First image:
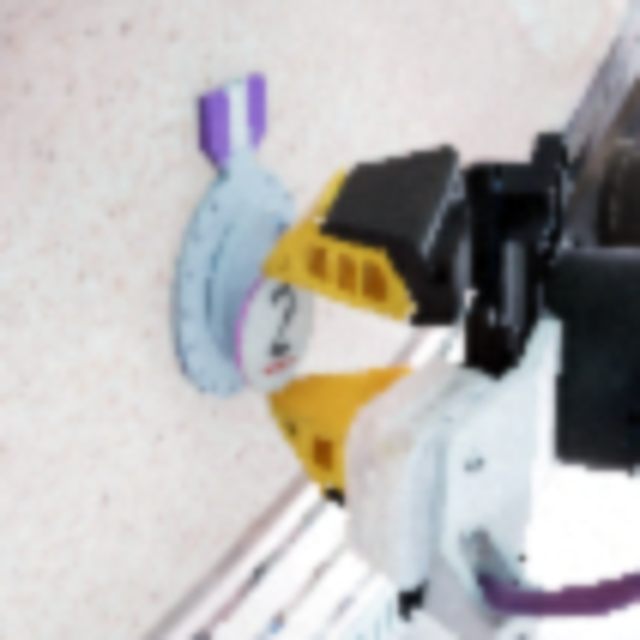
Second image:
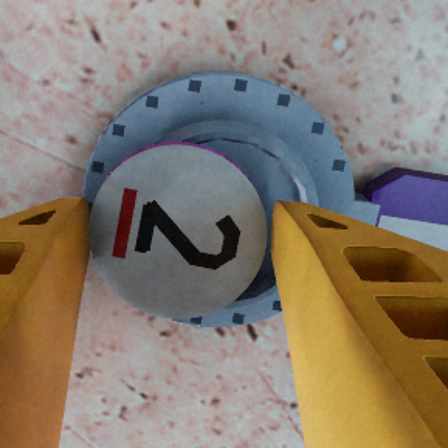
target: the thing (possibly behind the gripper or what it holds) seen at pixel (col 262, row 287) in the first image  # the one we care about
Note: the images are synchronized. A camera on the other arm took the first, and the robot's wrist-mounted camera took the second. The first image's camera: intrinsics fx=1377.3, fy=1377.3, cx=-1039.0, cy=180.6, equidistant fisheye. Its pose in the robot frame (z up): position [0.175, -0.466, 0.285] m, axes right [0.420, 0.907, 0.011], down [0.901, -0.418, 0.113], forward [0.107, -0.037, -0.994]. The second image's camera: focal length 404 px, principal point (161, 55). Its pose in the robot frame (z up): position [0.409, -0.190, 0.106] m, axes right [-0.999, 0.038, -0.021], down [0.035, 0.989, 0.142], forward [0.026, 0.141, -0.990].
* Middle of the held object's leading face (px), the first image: (273, 325)
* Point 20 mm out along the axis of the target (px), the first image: (309, 299)
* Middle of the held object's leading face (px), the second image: (177, 226)
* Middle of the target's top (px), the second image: (221, 223)
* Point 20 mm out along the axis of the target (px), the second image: (233, 279)
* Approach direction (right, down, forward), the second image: [0.02, -0.14, 0.99]
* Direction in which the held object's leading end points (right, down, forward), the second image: [0.03, -0.05, 1.00]
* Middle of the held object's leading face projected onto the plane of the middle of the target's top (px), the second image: (176, 214)
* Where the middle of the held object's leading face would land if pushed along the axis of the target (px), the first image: (261, 322)

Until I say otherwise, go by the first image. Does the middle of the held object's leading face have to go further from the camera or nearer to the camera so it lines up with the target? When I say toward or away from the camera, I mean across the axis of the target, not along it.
Nearer

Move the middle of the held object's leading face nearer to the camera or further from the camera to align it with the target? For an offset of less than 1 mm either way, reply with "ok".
Nearer

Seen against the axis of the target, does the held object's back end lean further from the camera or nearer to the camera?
Nearer

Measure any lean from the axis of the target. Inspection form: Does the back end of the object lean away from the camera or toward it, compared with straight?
The back end leans 4° toward the camera.

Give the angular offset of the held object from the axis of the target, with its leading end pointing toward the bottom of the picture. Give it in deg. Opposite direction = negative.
-3

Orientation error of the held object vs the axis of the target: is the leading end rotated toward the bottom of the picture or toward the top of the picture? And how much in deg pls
Up, 3°
